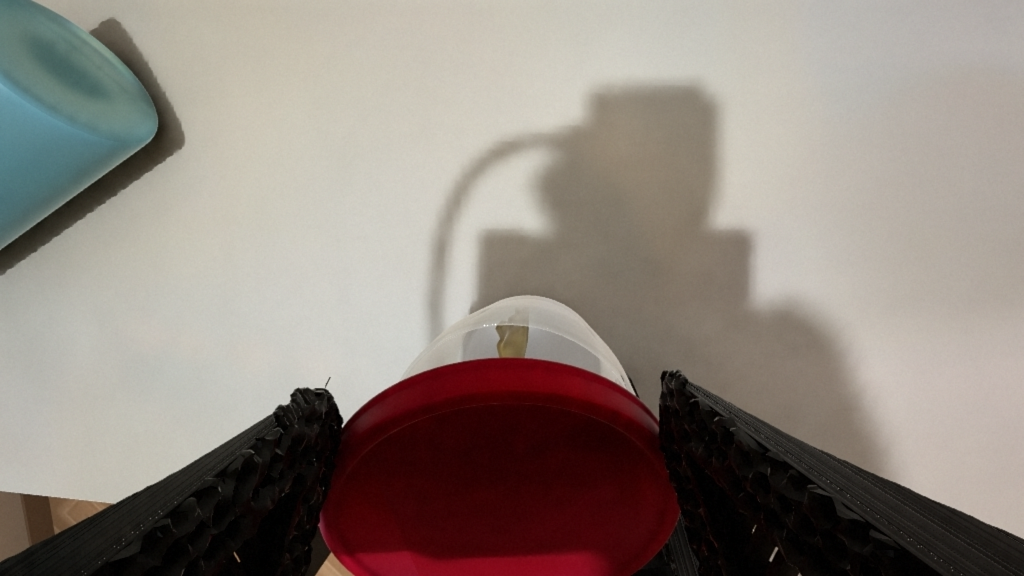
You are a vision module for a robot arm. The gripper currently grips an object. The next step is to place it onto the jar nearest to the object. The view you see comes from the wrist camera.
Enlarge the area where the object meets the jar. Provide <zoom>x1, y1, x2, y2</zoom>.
<zoom>260, 96, 740, 576</zoom>
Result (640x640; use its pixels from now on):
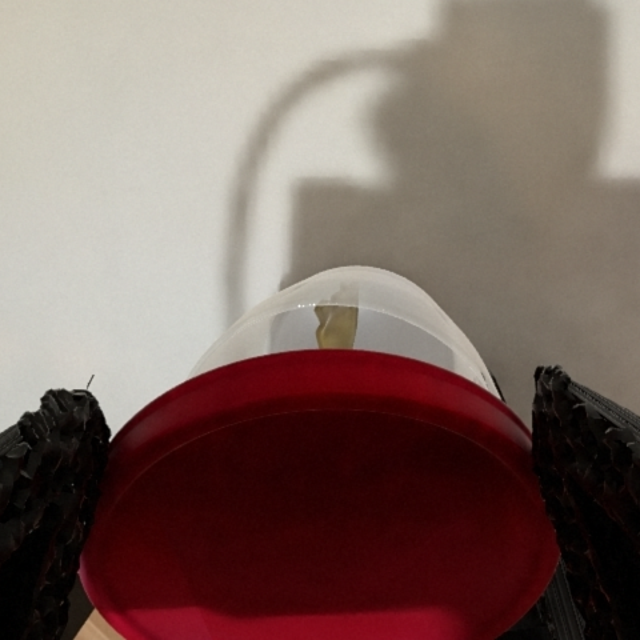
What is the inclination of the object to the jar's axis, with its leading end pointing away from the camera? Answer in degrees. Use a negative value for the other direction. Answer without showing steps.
-18
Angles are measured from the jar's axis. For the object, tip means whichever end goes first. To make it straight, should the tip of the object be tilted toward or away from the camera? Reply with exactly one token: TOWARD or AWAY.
AWAY
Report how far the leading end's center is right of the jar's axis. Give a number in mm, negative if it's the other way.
-0.4
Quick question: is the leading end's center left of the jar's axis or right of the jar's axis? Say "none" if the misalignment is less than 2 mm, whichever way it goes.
none
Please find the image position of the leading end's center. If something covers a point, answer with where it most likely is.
(323, 528)
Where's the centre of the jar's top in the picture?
(335, 474)
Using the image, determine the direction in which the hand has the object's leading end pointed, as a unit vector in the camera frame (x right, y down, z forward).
[-0.05, -0.47, 0.88]
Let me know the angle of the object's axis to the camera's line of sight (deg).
55°
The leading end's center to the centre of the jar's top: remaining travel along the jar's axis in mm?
21.0 mm
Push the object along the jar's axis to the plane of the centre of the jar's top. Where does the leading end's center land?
(334, 474)
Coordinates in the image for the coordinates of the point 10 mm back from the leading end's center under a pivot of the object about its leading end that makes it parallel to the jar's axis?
(317, 560)
